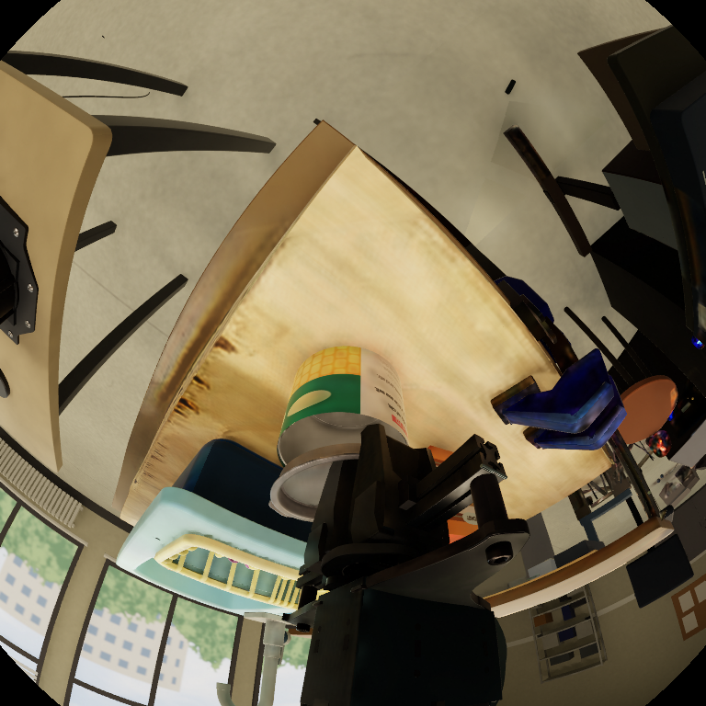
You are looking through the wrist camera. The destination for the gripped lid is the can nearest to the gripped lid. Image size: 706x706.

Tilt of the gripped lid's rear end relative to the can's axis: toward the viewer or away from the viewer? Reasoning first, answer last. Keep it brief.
If it were straight, the gripped lid would be seen about 57° from end-on
It's seen about 60° from end-on
Its rear end leans 60 - 57 = 3° away from the viewer, so its leading end points toward the viewer
Answer: Away
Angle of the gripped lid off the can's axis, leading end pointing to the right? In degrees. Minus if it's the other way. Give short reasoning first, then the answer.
Leading end at [341, 478]
10 mm back along its center line: [344, 497]
If it were straight, that would be at [339, 496]
The difference has a component of 4.4 px to the right
At about 2.24 px/mm, that's 4.4 / 2.24 = 2.0 mm
Its rear end leans asin(2.0 / 10) = 12° that way, so its leading end points to the left
Answer: -12
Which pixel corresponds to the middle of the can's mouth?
[343, 456]
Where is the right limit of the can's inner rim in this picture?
[406, 458]
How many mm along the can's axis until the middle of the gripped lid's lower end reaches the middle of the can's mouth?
12.9 mm
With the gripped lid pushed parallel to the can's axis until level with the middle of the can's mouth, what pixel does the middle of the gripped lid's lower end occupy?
[342, 457]
